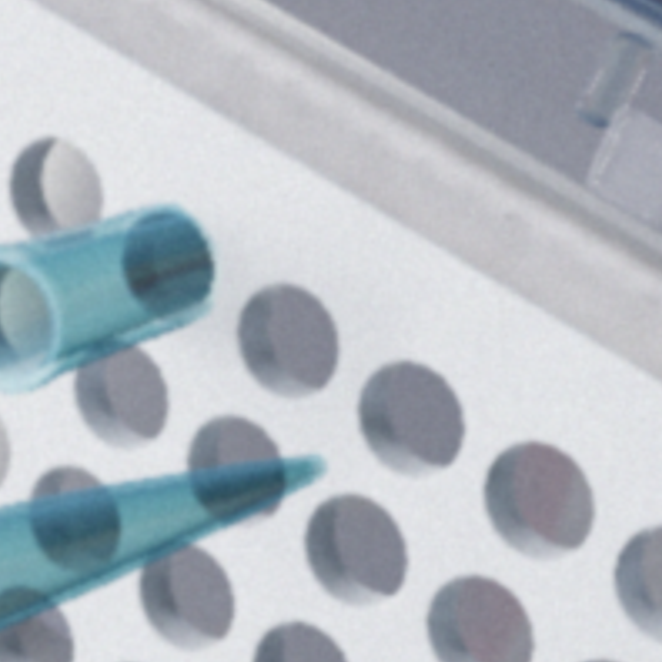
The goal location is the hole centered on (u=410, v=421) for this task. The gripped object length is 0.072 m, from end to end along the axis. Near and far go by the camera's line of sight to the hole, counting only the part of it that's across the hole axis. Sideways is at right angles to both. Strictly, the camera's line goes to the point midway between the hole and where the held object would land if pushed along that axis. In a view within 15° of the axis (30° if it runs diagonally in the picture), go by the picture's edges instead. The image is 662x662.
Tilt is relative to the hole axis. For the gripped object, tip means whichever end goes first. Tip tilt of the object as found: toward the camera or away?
As found, the tip is tilted 4° away from the camera.

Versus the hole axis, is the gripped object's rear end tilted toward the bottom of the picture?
No

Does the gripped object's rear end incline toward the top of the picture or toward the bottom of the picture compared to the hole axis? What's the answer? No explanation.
Up

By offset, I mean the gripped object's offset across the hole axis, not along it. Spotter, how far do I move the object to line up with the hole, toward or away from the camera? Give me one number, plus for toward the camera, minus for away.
-6 mm

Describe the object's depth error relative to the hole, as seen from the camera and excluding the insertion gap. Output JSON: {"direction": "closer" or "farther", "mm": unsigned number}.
{"direction": "closer", "mm": 6}
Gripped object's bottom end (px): (316, 466)
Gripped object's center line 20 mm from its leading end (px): (142, 521)
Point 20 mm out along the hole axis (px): (246, 488)
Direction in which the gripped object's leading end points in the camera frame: [0.56, -0.12, 0.82]
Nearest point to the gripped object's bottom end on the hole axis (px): (244, 489)
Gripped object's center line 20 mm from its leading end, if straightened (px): (129, 543)
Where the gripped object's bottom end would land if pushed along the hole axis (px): (480, 398)
